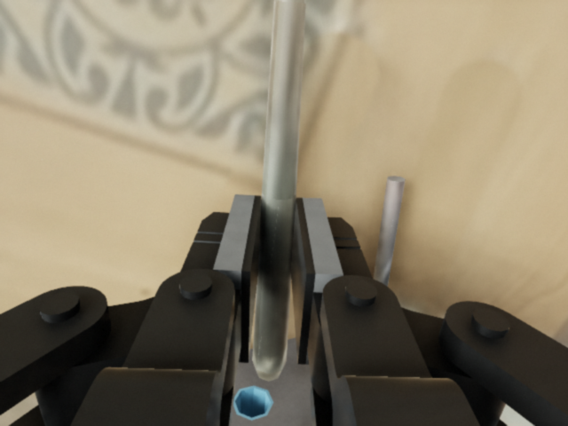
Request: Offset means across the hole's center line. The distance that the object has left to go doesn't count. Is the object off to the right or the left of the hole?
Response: It's off to the right.
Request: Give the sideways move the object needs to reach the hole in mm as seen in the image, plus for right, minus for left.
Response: -4.4 mm
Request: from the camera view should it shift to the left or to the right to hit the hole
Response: to the left
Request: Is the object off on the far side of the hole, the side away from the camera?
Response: Yes
